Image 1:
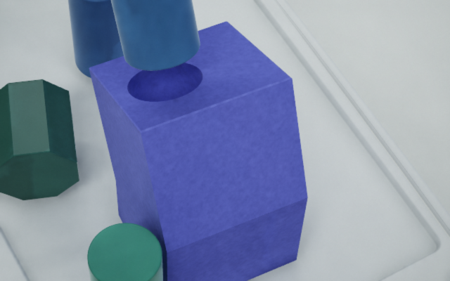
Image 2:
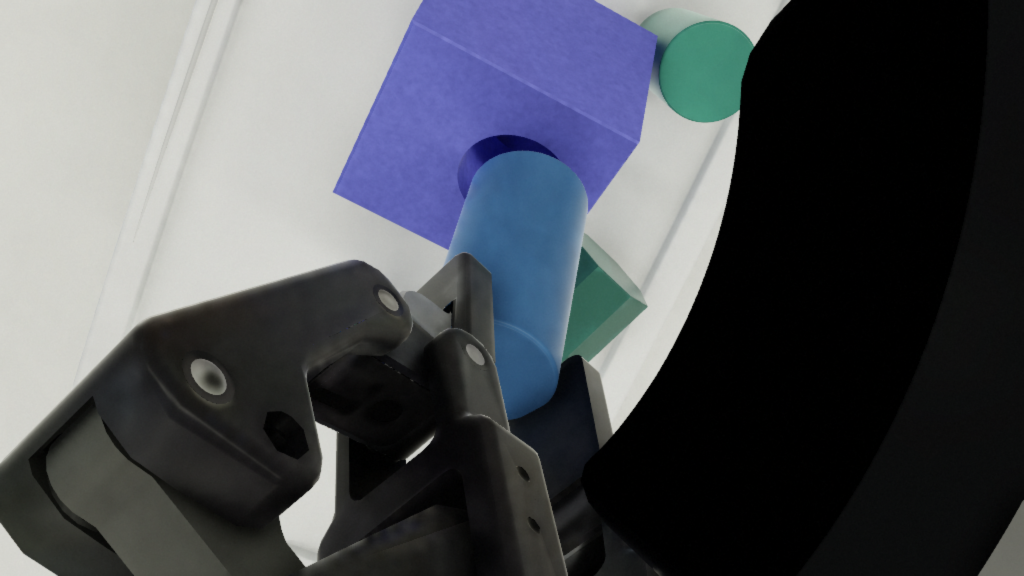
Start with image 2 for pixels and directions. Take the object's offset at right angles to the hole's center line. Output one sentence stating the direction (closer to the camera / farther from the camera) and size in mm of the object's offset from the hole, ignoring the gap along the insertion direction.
The object is 12.0 mm closer to the camera.
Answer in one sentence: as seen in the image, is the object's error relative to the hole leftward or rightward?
Its error is rightward.
